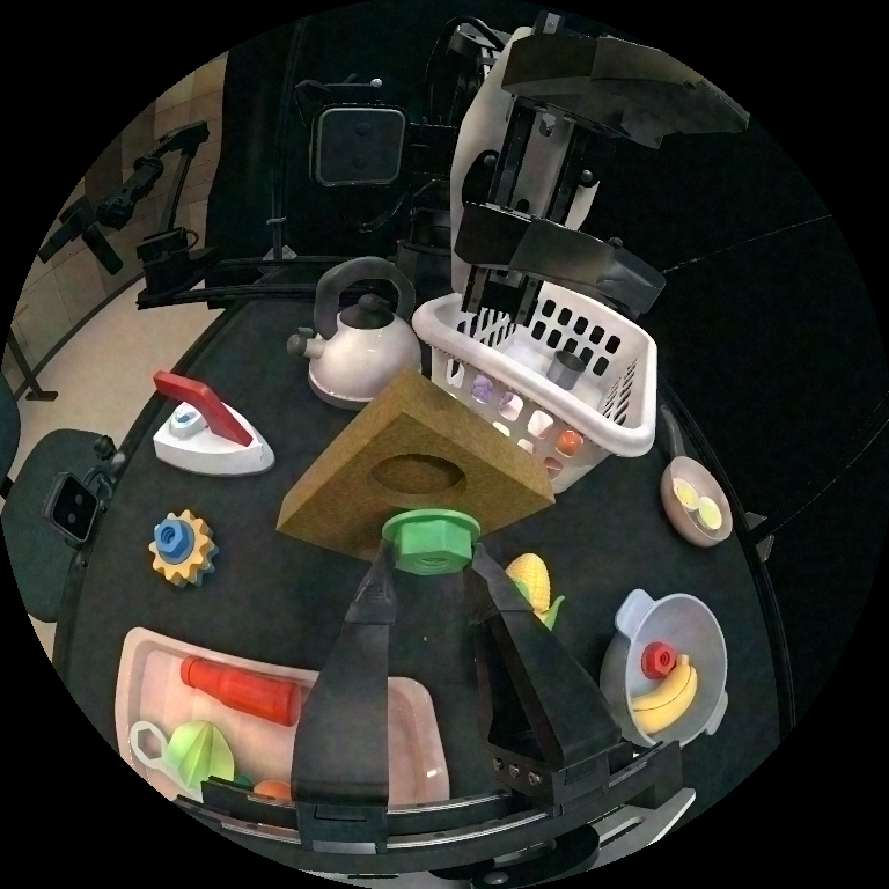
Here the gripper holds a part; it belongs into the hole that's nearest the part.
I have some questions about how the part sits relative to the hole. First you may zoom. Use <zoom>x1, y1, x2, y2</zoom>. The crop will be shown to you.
<zoom>320, 390, 560, 630</zoom>
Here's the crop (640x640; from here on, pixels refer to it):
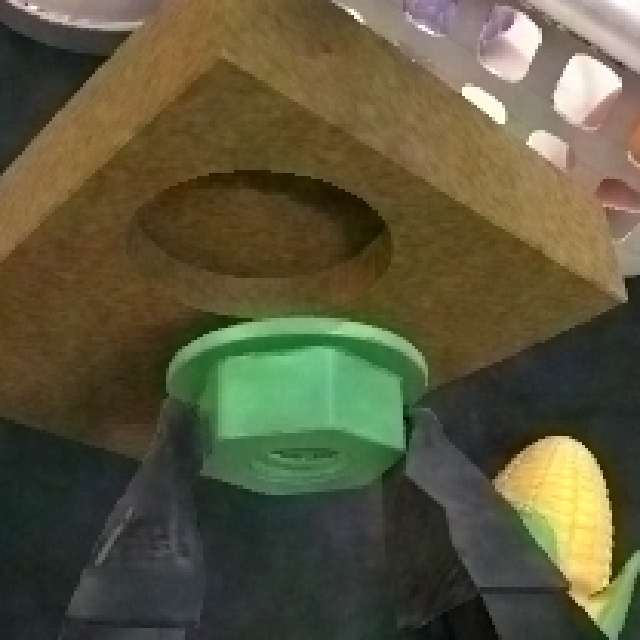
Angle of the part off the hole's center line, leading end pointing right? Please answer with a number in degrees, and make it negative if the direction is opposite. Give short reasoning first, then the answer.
Leading end at (297, 377)
10 mm back along its center line: (299, 447)
If it were straight, that would be at (297, 448)
The difference has a component of 1.5 px right
At about 7.85 px/mm, that's 1.5 / 7.85 = 0.2 mm
Its rear end leans asin(0.2 / 10) = 1° that way, so its leading end points left
Final answer: -1
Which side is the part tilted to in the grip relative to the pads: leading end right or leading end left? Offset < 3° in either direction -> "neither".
neither
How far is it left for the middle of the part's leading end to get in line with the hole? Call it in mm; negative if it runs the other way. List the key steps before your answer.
Leading end at (297, 377), hole at (258, 254)
Gap along the axis ≈ 19.1 mm
Pushed straight in, it lands at (296, 257)
Its miss has a component of 37.5 px right
Scale that way ≈ 6.89 px/mm
Offset = 37.5 / 6.89 = 5.4 mm
Final answer: +5.4
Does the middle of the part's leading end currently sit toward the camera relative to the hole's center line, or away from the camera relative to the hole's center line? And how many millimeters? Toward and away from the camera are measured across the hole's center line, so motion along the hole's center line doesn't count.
away, 0.6 mm
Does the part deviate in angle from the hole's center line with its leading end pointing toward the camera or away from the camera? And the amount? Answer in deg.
away, 1°
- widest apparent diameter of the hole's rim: 268 px
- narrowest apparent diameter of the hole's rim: 146 px
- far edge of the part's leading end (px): (294, 425)
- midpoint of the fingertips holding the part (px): (293, 408)
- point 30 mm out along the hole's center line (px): (255, 453)
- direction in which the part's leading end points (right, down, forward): [-0.05, -0.75, 0.66]
